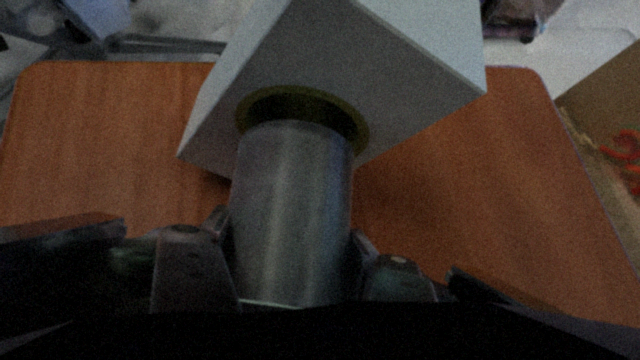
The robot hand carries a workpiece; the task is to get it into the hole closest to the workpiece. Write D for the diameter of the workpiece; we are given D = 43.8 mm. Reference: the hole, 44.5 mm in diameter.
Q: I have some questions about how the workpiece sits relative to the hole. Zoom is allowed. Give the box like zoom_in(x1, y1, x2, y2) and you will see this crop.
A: zoom_in(130, 40, 450, 360)
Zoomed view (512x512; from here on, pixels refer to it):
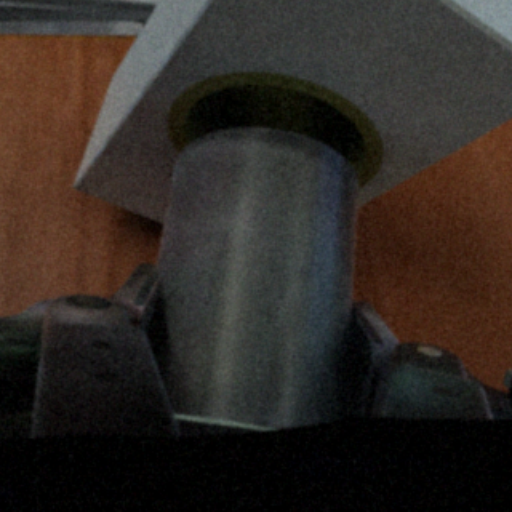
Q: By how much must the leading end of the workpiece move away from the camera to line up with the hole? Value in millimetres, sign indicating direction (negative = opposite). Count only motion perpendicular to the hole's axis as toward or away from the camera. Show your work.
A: Leading end at (267, 181), hole at (274, 147)
Gap along the axis ≈ 8.6 mm
Pushed straight in, it lands at (272, 152)
Its miss has a component of 5.9 px away from the camera
Scale that way ≈ 2.33 px/mm
Offset = 5.9 / 2.33 = 2.5 mm
=> -2.5
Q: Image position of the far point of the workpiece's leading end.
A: (259, 223)
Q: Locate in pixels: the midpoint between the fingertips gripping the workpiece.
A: (248, 327)
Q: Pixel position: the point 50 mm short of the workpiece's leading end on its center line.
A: (241, 390)
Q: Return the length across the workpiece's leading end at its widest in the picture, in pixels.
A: 184 px
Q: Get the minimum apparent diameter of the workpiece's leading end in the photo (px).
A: 96 px
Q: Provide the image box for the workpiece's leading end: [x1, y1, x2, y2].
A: [175, 126, 358, 224]
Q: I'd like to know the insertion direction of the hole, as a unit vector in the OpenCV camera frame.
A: [0.14, -0.87, 0.48]
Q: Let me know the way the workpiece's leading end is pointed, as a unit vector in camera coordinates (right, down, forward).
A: [0.08, -0.88, 0.47]
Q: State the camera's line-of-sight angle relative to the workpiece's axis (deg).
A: 59°
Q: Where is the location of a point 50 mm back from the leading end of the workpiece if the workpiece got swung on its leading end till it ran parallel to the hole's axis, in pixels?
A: (227, 388)
